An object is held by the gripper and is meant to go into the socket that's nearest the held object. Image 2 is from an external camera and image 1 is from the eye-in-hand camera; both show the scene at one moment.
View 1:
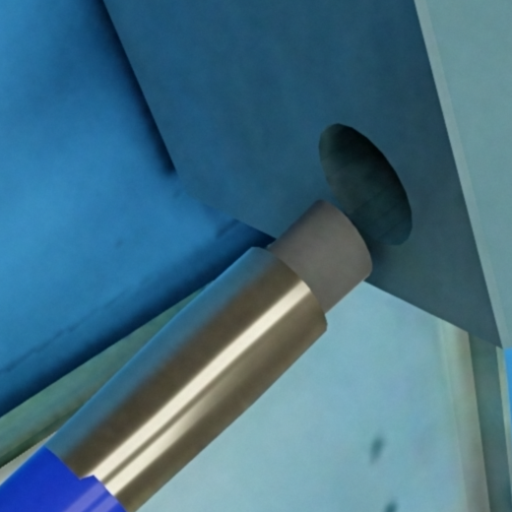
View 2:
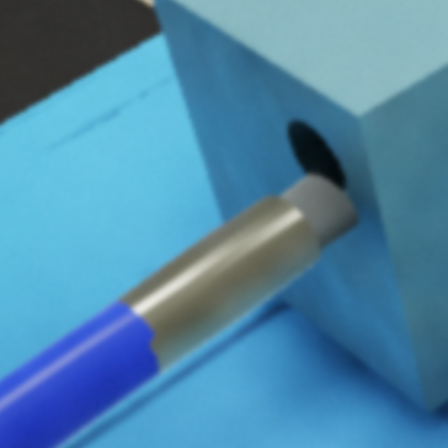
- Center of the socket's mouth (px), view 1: (364, 186)
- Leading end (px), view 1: (342, 238)
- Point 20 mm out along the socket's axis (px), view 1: (153, 343)
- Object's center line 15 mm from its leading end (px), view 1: (204, 369)
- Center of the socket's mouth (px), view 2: (317, 160)
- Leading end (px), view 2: (331, 201)
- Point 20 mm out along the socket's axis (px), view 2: (165, 251)
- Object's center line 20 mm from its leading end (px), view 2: (191, 300)
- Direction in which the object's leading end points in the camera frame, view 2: [0.67, -0.55, 0.49]
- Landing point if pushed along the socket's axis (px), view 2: (345, 192)
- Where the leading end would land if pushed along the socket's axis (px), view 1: (360, 225)
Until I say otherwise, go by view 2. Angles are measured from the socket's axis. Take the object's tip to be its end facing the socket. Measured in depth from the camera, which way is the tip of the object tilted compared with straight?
Away from the camera
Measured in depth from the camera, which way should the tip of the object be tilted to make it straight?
Toward the camera
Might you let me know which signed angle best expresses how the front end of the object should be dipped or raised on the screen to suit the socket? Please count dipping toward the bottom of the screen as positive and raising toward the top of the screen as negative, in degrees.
+3°
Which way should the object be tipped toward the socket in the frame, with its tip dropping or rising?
dropping
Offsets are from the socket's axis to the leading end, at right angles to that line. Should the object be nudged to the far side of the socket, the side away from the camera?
Yes
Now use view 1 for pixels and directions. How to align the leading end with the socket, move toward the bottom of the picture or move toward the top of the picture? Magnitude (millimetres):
2.2 mm up
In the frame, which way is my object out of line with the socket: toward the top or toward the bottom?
bottom
